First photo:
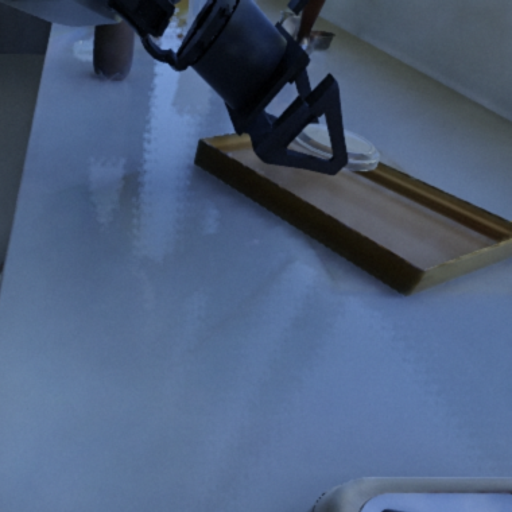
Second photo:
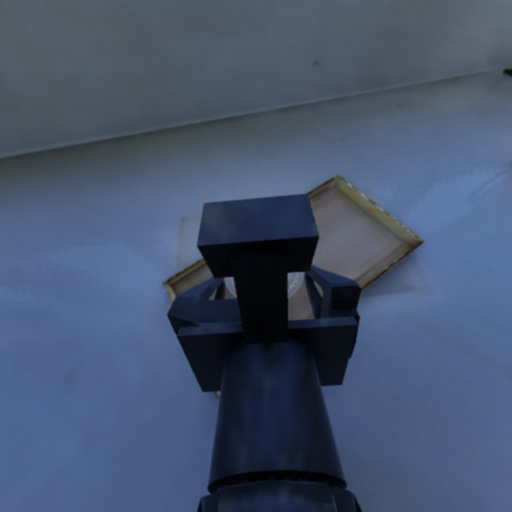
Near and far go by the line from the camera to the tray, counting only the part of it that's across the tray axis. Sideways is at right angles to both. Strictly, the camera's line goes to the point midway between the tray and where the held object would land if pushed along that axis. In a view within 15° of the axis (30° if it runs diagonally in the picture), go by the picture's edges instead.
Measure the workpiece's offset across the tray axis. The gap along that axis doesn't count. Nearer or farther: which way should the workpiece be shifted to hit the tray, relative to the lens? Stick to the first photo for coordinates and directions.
Nearer
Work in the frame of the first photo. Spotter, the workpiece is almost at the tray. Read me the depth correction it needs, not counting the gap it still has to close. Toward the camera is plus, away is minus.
+27.5 mm
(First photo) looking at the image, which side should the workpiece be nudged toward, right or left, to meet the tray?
right
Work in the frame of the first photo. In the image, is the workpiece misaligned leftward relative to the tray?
Yes
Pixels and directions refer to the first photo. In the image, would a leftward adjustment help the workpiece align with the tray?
No
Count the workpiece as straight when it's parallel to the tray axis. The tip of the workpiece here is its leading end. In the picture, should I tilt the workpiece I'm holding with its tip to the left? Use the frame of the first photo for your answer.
No
